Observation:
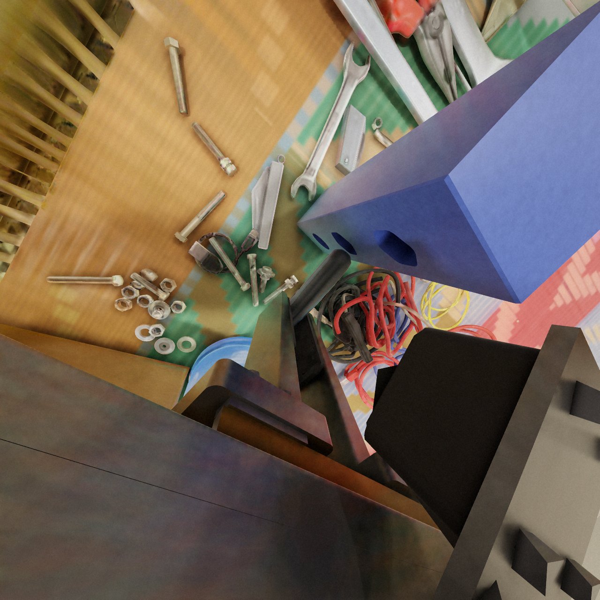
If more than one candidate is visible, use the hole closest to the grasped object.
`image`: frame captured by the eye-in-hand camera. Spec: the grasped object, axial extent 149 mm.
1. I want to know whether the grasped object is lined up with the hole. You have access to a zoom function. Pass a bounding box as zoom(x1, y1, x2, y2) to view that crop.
zoom(270, 200, 400, 330)
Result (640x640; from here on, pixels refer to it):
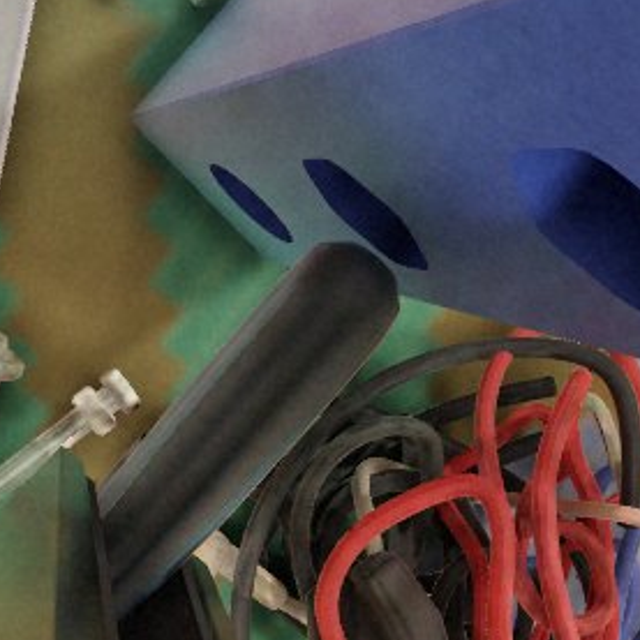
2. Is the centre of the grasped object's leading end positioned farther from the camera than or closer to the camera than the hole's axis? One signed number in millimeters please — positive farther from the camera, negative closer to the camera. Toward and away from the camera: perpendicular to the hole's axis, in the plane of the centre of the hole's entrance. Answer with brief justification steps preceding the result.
Leading end at x=374, y=259, hole at x=364, y=214
Gap along the axis ≈ 4.2 mm
Pushed straight in, it lands at x=397, y=233
Its miss has a component of 8.4 px closer to the camera
Scale that way ≈ 2.09 px/mm
Offset = 8.4 / 2.09 = 4.0 mm
Answer: -4.0
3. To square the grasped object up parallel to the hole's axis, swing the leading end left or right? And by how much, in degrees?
2° right
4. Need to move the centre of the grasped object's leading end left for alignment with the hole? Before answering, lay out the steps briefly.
Leading end at x=374, y=259, hole at x=364, y=214
Gap along the axis ≈ 4.2 mm
Pushed straight in, it lands at x=397, y=233
Its miss has a component of 37.4 px right
Scale that way ≈ 8.07 px/mm
Offset = 37.4 / 8.07 = 4.6 mm
Answer: yes
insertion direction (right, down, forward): [0.67, -0.73, -0.10]
